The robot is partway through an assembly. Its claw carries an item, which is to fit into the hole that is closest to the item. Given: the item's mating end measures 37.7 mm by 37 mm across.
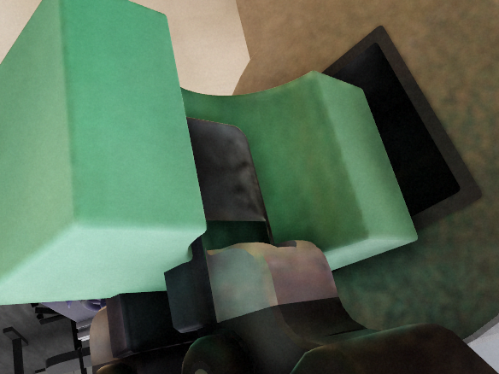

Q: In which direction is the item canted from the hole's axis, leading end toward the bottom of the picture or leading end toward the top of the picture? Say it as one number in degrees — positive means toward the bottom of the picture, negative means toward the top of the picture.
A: 0
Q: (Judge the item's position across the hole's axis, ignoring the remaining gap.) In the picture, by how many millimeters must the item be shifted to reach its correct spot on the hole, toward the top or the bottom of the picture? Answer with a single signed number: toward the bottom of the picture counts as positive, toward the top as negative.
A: -9 mm
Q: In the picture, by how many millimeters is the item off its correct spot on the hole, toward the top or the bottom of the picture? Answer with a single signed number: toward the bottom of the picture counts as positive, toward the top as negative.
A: +9 mm
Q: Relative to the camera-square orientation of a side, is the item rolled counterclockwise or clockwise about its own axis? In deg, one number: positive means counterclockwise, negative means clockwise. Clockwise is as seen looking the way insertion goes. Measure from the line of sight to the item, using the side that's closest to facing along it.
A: 28
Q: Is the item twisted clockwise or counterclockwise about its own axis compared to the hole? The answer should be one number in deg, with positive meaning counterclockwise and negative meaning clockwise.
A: -6
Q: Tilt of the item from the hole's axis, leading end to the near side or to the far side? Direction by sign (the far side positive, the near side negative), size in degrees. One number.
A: -1
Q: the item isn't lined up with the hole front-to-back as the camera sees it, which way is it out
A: back, away from the camera
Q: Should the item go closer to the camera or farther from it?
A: Closer
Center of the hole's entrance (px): (342, 157)
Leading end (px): (323, 190)
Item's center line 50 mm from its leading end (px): (151, 167)
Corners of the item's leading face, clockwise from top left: (254, 154), (363, 87), (420, 239), (287, 287)
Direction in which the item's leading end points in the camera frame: [0.74, 0.15, 0.65]
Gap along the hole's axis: 2 mm
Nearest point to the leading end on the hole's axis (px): (337, 155)
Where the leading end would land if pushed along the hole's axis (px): (329, 191)
